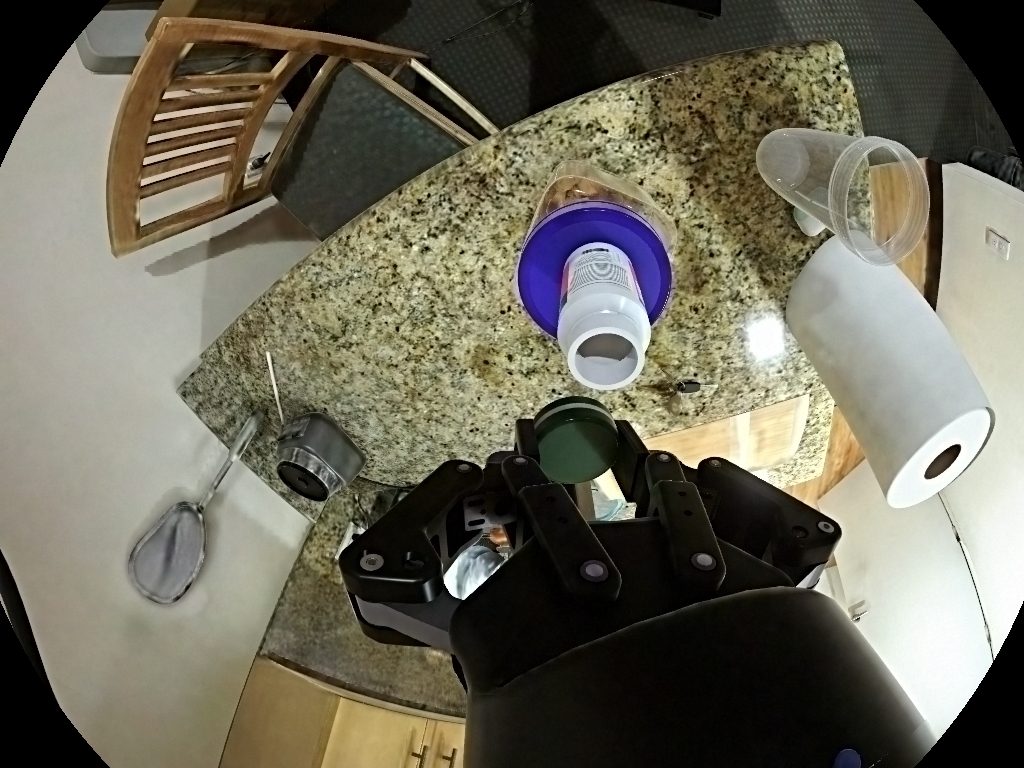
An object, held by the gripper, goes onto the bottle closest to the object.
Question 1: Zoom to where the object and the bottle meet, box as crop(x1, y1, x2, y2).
crop(440, 290, 650, 500)
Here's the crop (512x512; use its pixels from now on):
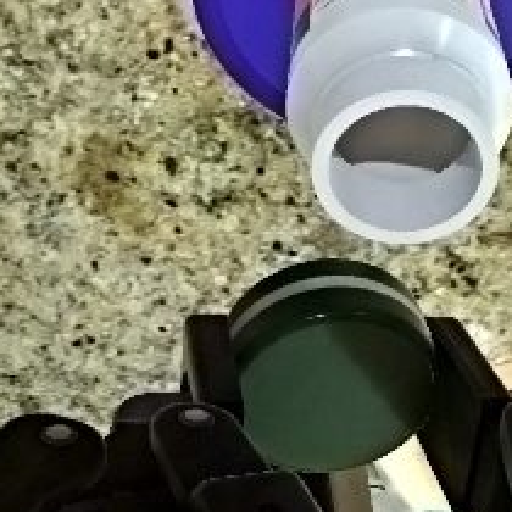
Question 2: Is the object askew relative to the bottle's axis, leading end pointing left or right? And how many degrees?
10° left
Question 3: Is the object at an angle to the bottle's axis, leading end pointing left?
Yes
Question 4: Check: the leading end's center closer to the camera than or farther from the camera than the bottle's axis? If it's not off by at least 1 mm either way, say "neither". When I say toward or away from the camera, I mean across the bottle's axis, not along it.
Farther
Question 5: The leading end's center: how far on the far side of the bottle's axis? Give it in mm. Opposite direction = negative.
15.1
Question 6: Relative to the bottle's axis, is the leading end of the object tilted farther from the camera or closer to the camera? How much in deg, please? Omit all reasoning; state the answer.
7° farther
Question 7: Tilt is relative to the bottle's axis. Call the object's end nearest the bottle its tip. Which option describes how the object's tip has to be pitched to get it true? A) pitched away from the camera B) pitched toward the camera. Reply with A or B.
B
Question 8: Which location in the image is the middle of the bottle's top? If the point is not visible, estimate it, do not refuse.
(405, 171)
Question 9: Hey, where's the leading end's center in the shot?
(322, 345)
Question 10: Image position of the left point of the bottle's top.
(310, 172)
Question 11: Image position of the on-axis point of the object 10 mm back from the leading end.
(329, 381)
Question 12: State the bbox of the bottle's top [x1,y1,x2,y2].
[310, 89, 499, 244]
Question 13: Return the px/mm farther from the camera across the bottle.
4.1
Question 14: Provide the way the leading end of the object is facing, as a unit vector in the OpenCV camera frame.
[0.00, -0.53, 0.85]
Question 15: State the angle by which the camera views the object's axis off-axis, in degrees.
40
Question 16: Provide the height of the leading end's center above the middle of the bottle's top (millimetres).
32.7
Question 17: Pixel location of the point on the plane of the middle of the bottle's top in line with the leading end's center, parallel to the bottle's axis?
(328, 231)
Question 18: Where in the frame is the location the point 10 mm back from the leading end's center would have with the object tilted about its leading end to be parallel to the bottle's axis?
(320, 386)
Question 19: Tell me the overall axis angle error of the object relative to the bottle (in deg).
12
